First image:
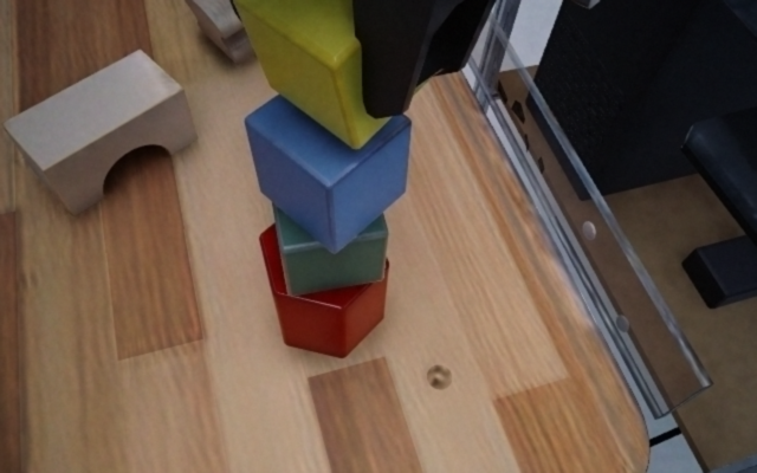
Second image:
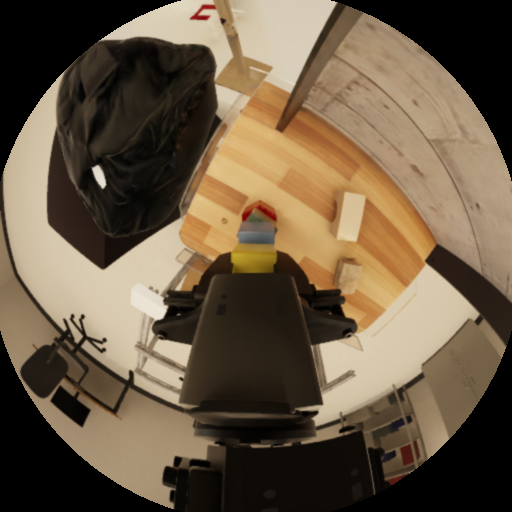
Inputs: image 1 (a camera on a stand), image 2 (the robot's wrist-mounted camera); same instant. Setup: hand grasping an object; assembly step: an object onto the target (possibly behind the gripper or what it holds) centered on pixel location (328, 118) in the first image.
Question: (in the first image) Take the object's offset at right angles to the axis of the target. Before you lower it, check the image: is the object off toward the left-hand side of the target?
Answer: No
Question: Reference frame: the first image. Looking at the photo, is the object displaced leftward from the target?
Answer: No
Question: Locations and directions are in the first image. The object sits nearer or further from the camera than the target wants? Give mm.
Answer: Further, 5 mm.
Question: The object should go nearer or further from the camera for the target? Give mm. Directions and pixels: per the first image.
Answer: Nearer, 5 mm.
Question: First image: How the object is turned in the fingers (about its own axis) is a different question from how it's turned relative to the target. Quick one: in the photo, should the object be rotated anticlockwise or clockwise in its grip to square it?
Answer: It should be rotated anticlockwise in its grip.
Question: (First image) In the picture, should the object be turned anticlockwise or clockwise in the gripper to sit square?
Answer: anticlockwise
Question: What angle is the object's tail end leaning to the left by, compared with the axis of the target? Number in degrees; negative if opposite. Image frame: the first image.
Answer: +10
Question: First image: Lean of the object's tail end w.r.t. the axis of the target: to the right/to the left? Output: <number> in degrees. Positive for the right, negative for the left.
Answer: -10
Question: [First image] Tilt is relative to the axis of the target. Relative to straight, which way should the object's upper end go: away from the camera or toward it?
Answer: Its upper end should go away from the camera.
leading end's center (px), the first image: (355, 78)
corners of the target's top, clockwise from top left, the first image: (240, 117), (328, 56), (414, 118), (329, 188)
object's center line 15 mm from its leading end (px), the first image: (345, 33)
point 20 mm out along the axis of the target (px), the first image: (328, 53)
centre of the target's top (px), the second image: (256, 248)
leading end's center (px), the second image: (254, 261)
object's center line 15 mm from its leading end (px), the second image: (253, 267)
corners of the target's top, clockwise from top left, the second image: (237, 230), (275, 231), (273, 265), (238, 263)
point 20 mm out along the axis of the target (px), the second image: (254, 259)
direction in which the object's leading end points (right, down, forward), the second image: [0.03, -0.24, 0.97]
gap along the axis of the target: 8 mm
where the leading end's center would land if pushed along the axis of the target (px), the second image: (255, 257)
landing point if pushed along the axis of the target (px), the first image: (354, 101)
